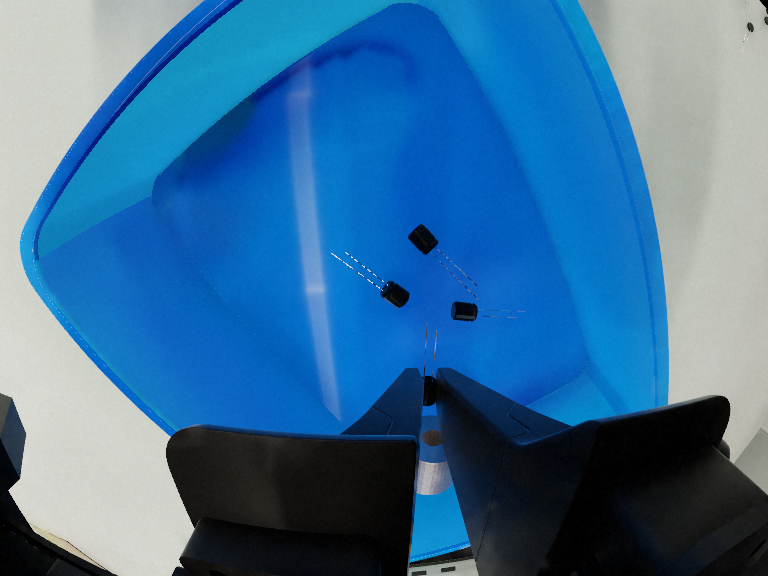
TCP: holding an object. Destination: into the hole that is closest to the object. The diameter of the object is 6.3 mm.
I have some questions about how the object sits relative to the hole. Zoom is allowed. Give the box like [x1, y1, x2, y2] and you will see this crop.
[330, 310, 500, 480]
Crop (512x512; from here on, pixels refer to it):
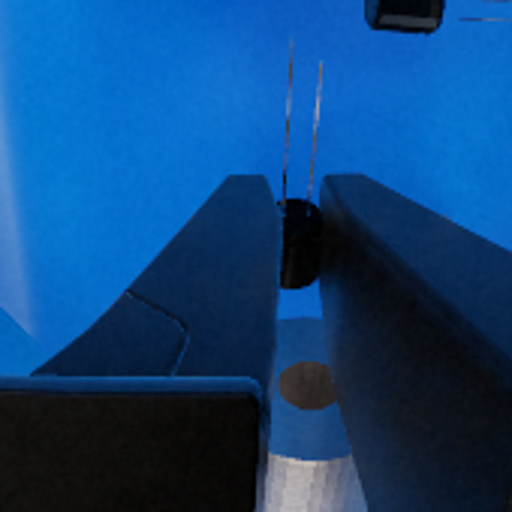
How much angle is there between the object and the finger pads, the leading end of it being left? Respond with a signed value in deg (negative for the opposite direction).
0
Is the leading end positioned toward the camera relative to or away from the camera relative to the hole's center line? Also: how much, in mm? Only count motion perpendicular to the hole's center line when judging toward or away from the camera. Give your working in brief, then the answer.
Leading end at [289, 271], hole at [310, 385]
Gap along the axis ≈ 16.0 mm
Pushed straight in, it lands at [278, 369]
Its miss has a component of 12.2 px away from the camera
Scale that way ≈ 6.75 px/mm
Offset = 12.2 / 6.75 = 1.8 mm
Answer: away, 1.8 mm
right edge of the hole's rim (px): [342, 388]
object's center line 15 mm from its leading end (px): [301, 160]
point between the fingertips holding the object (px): [281, 224]
